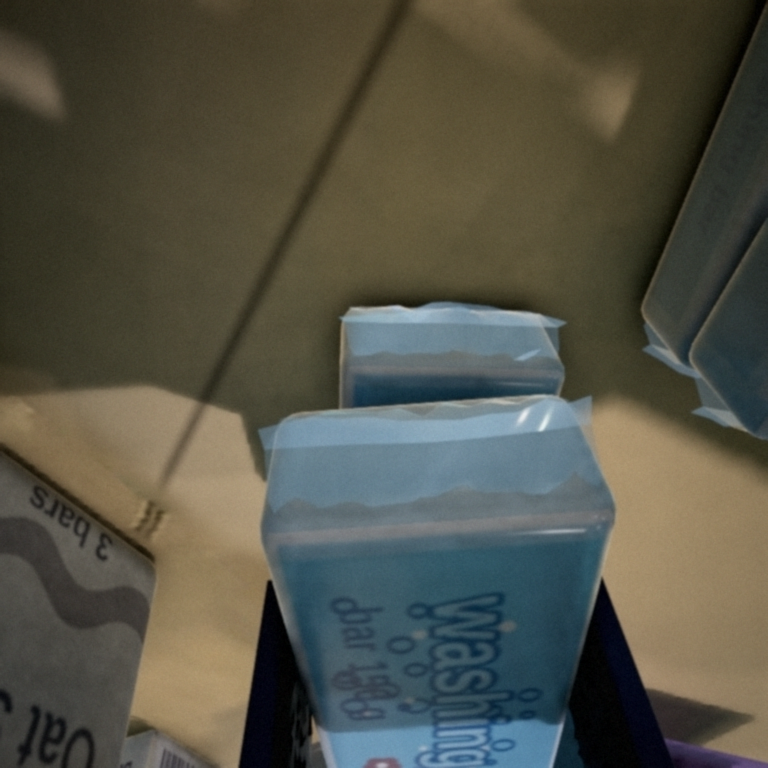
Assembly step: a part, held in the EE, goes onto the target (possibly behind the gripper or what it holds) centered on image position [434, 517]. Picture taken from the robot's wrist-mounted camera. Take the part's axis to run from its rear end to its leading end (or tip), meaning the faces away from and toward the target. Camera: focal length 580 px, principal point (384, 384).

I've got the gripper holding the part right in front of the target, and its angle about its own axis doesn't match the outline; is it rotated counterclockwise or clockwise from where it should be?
It's rotated 7° counterclockwise from where it should be.

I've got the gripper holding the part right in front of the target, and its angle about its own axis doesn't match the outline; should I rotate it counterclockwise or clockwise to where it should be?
Rotate it 7° clockwise.

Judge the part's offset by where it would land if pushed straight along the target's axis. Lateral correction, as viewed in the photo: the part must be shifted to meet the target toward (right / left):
Right

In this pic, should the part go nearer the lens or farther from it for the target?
Farther
